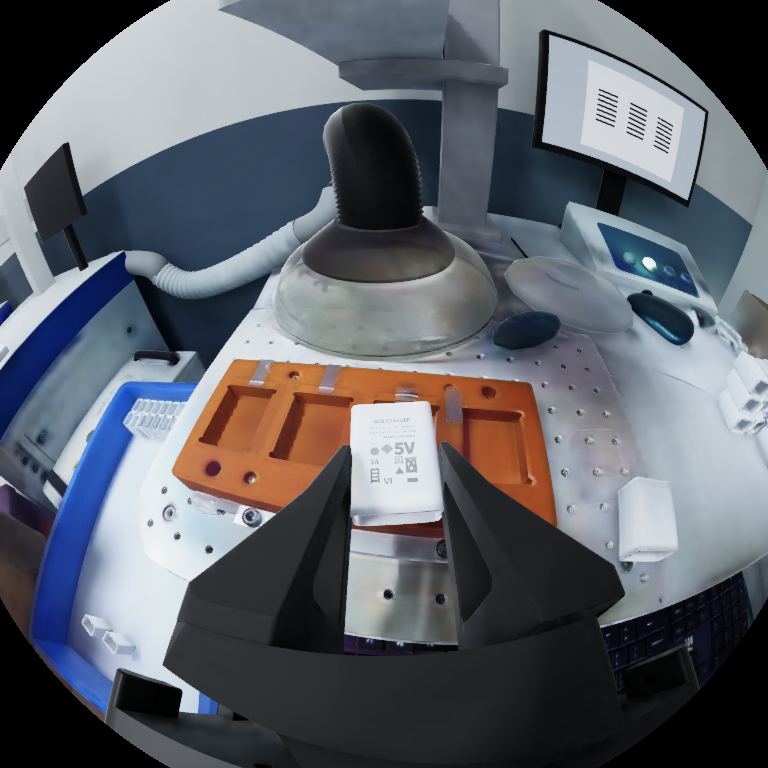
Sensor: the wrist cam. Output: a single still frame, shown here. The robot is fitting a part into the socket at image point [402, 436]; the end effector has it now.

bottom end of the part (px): (393, 473)
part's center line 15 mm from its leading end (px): (394, 461)
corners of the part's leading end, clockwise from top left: (356, 429), (425, 425), (436, 521), (357, 526)
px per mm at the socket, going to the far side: 1.6
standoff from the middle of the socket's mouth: 15.0 mm
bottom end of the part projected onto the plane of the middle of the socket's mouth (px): (393, 486)
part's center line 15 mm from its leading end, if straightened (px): (394, 456)
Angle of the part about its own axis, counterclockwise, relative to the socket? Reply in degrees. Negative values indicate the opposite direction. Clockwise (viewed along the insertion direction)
10
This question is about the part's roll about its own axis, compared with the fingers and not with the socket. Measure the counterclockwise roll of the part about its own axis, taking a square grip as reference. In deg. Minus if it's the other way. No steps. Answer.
2
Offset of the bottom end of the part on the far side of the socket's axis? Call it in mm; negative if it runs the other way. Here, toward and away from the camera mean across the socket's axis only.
-29.2
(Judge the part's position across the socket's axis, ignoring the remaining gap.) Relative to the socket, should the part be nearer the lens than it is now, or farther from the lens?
Farther
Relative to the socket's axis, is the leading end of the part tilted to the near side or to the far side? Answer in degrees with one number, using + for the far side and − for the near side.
7
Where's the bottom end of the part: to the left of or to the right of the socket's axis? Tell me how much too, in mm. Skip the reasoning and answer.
3.3 mm left
